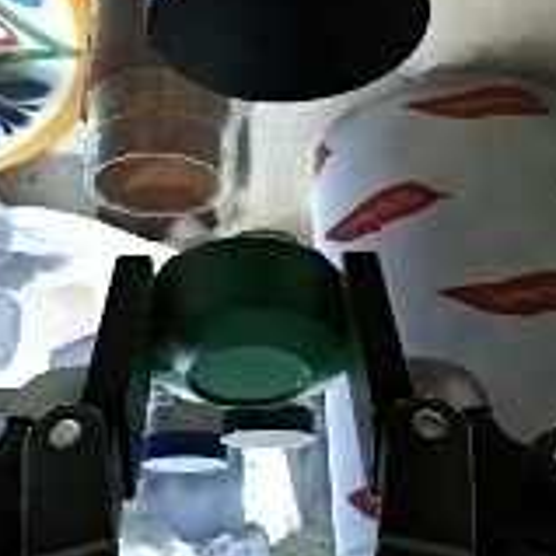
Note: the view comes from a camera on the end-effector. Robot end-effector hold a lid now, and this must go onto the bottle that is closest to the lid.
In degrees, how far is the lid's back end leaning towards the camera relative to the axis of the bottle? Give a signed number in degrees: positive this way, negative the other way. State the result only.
11.8
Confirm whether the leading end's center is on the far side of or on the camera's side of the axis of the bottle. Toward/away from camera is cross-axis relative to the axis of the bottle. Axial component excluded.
camera's side
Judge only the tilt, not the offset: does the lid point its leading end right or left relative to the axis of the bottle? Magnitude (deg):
right, 0.4°
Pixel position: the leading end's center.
(247,293)
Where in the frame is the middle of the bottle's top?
(158,187)
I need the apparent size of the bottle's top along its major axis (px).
146 px
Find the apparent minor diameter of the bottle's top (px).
65 px
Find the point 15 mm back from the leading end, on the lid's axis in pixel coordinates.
(248,366)
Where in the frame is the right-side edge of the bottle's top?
(231,188)
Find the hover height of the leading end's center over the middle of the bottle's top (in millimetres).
28 mm
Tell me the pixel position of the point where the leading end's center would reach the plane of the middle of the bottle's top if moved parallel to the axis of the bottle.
(244,167)
